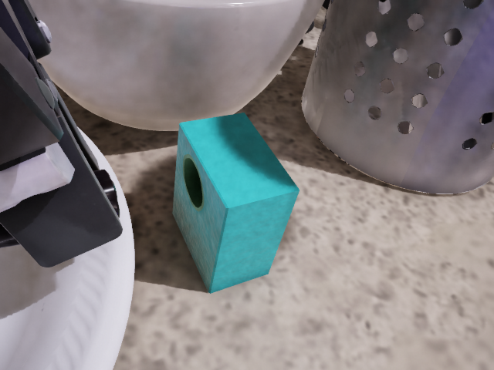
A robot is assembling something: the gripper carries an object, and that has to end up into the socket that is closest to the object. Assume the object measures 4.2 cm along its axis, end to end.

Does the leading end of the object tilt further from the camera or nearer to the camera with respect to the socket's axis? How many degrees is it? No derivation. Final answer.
1° further
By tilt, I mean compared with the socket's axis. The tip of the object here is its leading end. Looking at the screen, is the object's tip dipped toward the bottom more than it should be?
Yes
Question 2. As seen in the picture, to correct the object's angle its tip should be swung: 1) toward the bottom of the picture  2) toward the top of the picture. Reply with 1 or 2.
2
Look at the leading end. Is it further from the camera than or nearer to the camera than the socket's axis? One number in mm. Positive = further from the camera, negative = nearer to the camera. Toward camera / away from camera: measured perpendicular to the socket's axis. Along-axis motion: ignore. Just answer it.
-13.6
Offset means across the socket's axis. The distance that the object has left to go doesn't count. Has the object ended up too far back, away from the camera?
No
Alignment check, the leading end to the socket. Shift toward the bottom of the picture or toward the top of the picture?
Down
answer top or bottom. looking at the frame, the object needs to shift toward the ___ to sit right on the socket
bottom
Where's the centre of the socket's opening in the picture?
[192, 182]
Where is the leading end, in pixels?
[114, 197]
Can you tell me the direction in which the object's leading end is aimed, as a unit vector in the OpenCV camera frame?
[0.89, -0.16, 0.43]
